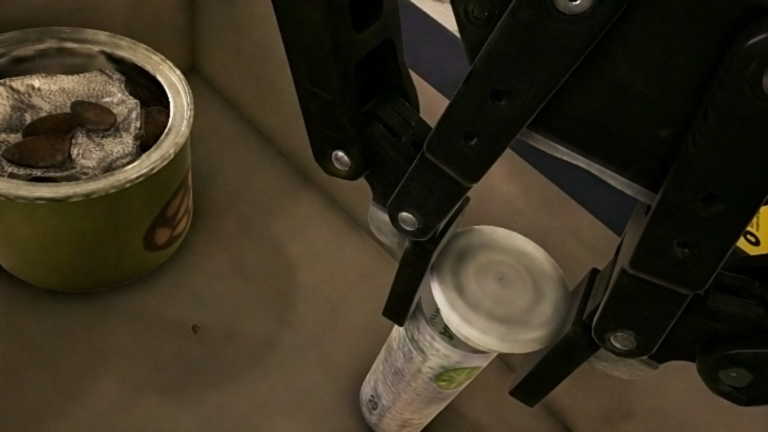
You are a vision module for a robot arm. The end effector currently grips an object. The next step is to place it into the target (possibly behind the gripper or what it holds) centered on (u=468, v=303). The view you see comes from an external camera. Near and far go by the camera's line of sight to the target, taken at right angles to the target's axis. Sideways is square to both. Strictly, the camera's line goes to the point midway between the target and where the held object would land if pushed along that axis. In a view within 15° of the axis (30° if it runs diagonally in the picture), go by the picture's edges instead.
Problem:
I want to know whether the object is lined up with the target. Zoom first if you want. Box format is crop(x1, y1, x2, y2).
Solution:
crop(330, 210, 540, 420)
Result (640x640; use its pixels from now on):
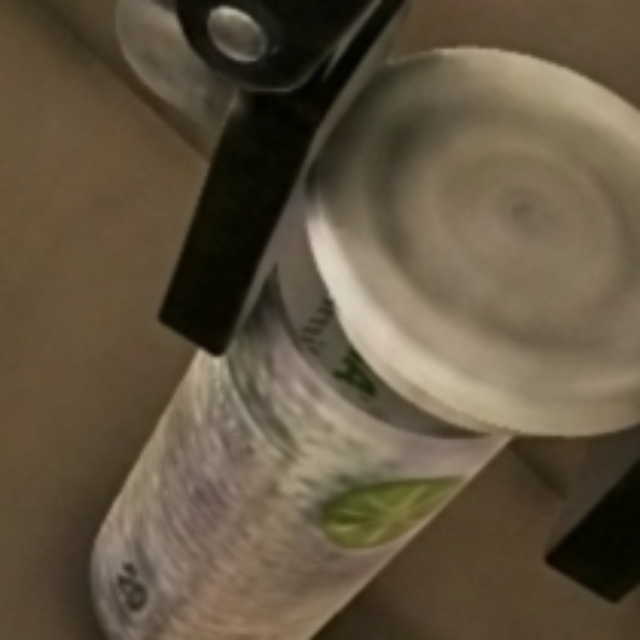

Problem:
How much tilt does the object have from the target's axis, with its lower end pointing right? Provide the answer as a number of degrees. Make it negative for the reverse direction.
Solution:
4

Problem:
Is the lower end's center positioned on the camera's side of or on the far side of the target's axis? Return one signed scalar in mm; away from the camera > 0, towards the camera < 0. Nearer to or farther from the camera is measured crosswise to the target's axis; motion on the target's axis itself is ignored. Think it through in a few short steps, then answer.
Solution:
Lower end at (482, 285), target at (422, 284)
Gap along the axis ≈ 10.1 mm
Pushed straight in, it lands at (438, 339)
Its miss has a component of 33.7 px towards the camera
Scale that way ≈ 8.95 px/mm
Offset = 33.7 / 8.95 = 3.8 mm
So: -3.8

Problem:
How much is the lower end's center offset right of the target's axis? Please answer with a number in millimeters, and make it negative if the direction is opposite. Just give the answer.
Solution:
4.1
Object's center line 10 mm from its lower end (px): (524, 220)
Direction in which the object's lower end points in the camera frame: [-0.18, 0.64, 0.74]
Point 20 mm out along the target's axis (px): (510, 166)
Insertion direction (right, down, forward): [-0.23, 0.61, 0.76]
